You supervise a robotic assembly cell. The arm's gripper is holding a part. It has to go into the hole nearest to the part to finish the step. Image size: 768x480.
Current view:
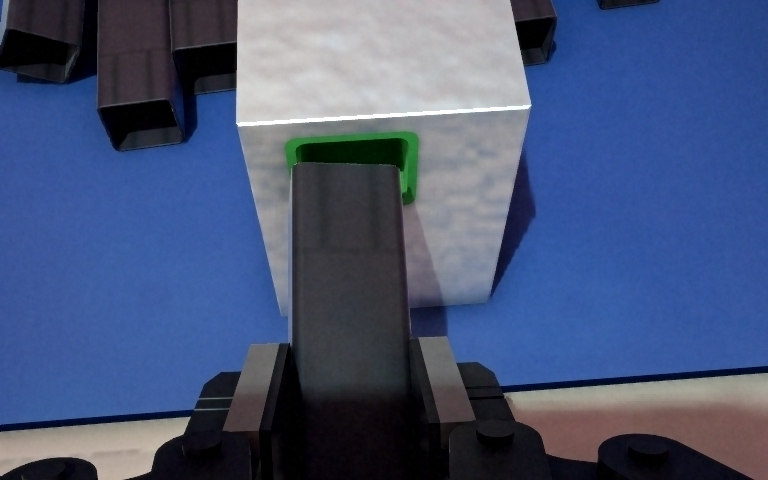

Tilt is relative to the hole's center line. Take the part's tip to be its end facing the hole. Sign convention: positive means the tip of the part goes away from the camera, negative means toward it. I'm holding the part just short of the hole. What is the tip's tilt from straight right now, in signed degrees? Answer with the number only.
-3
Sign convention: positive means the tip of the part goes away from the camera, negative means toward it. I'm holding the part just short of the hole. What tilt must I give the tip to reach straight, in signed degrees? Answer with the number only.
3
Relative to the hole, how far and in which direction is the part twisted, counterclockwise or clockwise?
It's twisted 8° clockwise.
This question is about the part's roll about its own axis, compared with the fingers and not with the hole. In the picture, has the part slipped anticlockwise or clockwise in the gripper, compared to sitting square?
clockwise
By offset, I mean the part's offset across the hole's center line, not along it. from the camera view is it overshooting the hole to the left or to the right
to the left
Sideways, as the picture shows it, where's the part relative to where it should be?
Too far left
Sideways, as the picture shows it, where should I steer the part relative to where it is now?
Further right
